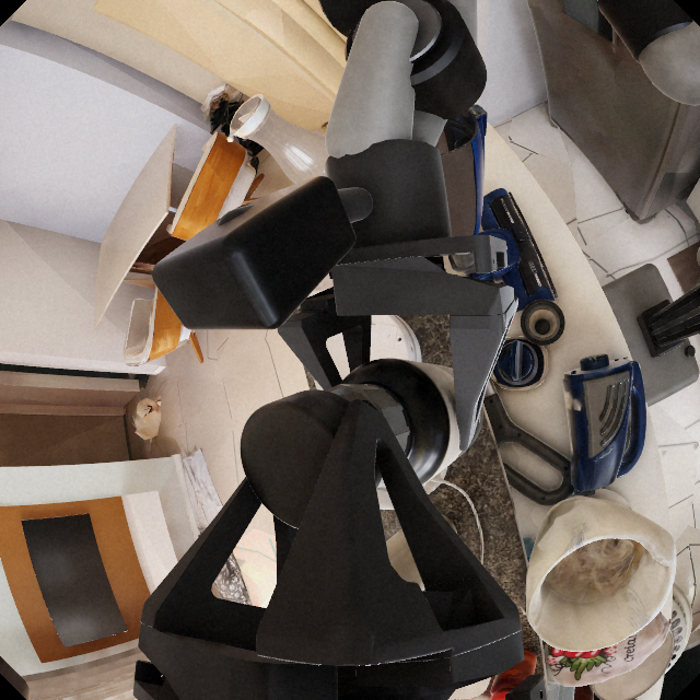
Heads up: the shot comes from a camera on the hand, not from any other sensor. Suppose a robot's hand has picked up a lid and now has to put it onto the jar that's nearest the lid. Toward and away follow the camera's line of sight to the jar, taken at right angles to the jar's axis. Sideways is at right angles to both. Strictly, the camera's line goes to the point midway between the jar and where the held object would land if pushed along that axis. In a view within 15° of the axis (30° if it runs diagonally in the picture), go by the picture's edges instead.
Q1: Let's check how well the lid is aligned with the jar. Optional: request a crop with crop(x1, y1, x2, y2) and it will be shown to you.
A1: crop(220, 330, 460, 570)
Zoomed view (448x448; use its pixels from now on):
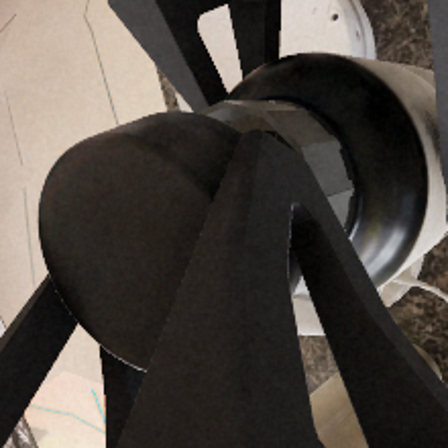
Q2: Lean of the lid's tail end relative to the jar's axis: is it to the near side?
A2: Yes
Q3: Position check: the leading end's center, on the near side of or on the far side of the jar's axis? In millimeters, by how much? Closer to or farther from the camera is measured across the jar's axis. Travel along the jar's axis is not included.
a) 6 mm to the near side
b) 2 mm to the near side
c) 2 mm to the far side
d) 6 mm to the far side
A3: c
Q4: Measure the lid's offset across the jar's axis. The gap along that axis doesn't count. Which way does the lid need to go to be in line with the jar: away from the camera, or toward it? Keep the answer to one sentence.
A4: It needs to go toward the camera.
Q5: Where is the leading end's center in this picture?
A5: [195, 225]
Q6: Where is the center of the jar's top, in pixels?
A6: [229, 199]
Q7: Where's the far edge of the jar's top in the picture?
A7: [158, 217]
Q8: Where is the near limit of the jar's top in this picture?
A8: [313, 176]
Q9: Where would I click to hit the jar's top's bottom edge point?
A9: [253, 293]
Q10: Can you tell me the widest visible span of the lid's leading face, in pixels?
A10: 237 px
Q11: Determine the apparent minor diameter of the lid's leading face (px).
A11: 185 px
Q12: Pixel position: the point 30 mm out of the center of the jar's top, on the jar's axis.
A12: [128, 220]
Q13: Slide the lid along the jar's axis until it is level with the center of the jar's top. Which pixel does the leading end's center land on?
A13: [226, 217]
